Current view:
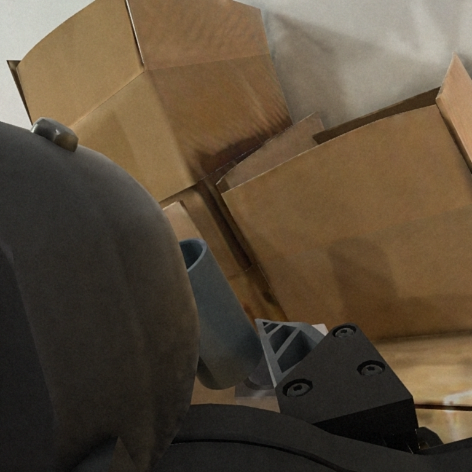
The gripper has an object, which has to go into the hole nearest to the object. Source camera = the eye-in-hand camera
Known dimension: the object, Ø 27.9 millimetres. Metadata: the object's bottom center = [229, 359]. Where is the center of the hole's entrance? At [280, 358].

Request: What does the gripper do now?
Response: Tilt the object's tail end 14° away from the camera, pivoting on its bottom. Shift the object 17.5 mm right and 1.1 mm away from the camera. Then slide it straight in.
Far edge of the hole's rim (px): [270, 344]
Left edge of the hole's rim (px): [248, 378]
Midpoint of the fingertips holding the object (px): [222, 333]
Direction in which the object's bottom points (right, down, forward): [0.41, 0.81, 0.42]

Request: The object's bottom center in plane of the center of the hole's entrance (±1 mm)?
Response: No
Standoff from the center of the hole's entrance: 11.6 mm
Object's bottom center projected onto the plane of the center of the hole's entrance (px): [243, 383]
